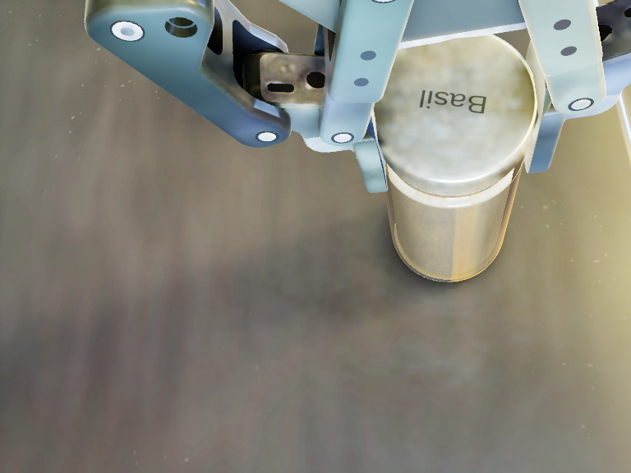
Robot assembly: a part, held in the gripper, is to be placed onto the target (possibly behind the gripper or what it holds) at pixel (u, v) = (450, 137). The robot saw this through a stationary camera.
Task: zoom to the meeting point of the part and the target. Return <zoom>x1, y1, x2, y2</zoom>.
<zoom>350, 0, 630, 280</zoom>
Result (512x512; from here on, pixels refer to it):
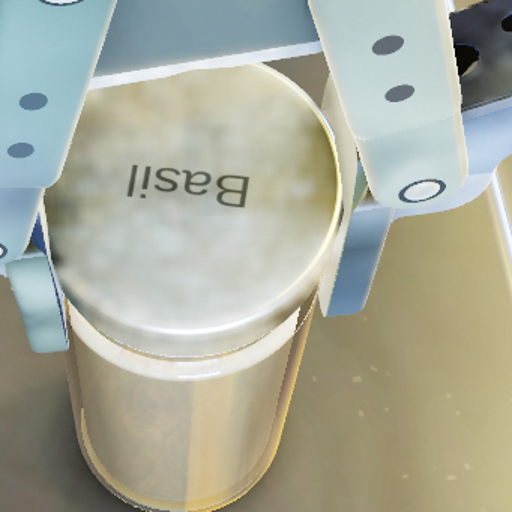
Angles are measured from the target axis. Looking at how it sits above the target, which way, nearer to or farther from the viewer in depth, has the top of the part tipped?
Toward the viewer
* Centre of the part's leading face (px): [186, 221]
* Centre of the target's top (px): [184, 252]
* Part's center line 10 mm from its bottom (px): [187, 196]
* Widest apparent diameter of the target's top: 270 px
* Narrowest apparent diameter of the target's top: 230 px
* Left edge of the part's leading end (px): [45, 221]
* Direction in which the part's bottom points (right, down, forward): [0.20, 0.20, 0.96]
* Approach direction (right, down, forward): [0.17, 0.37, 0.91]
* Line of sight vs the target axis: 30°
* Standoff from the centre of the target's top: 8.8 mm
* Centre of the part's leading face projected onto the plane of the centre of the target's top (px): [185, 250]
